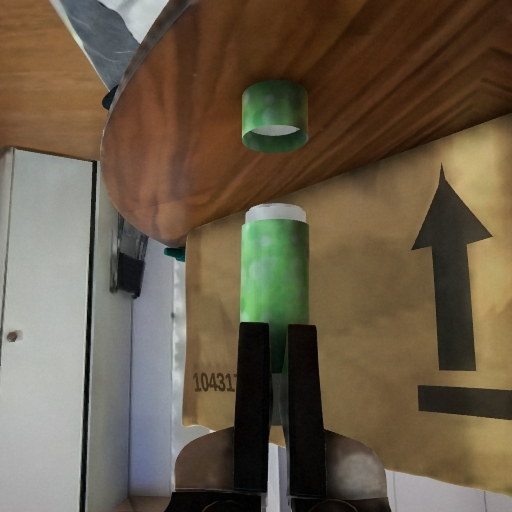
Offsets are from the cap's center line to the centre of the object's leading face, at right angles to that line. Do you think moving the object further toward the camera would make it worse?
No
